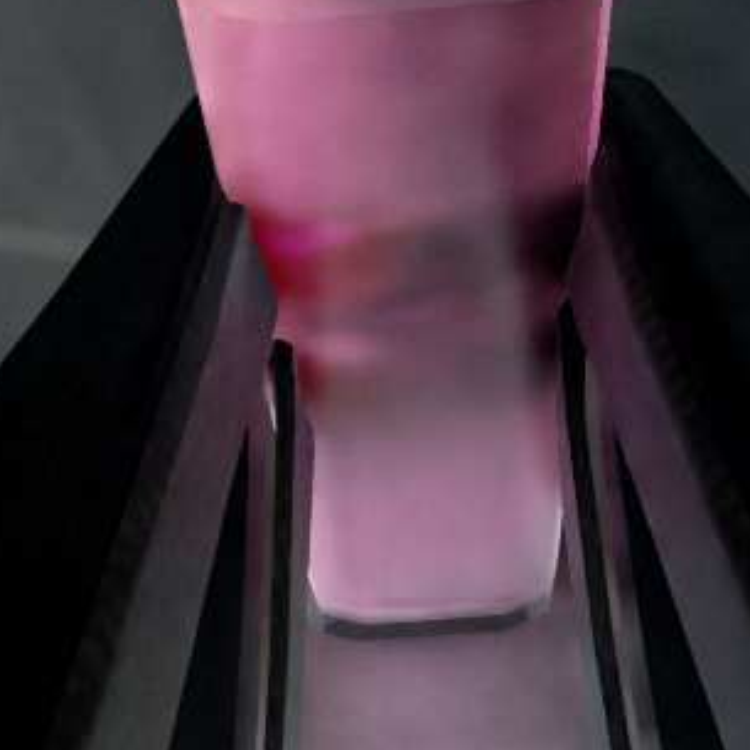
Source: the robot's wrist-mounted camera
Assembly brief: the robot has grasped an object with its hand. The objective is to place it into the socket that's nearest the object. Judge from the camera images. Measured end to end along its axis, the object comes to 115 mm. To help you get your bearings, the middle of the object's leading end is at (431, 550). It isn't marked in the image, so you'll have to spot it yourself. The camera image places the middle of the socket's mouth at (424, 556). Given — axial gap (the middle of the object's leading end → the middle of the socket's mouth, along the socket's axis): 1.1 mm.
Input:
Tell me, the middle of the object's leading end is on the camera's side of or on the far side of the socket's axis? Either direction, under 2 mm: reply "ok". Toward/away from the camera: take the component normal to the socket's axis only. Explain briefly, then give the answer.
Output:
Leading end at (431, 550), socket at (424, 556)
Gap along the axis ≈ 1.1 mm
Pushed straight in, it lands at (431, 556)
Its miss has a component of 0.2 px towards the camera
Scale that way ≈ 12.27 px/mm
Offset = 0.2 / 12.27 = 0.0 mm
Final answer: ok
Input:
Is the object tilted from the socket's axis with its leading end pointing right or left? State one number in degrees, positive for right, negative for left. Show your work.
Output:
Leading end at (431, 550)
50 mm back along its center line: (411, 268)
If it were straight, that would be at (422, 219)
The difference has a component of 12.2 px left
At about 16.42 px/mm, that's 12.2 / 16.42 = 0.7 mm
Its back end leans asin(0.7 / 50) = 1° that way, so its leading end points right
Final answer: +1
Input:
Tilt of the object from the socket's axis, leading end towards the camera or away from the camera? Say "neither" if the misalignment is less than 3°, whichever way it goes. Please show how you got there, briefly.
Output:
If it were straight, the object would be seen about 22° from end-on
It's seen about 18° from end-on
Its back end leans 22 - 18 = 4° towards the camera, so its leading end points away from the camera
Final answer: away
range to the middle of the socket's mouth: 15.2 cm
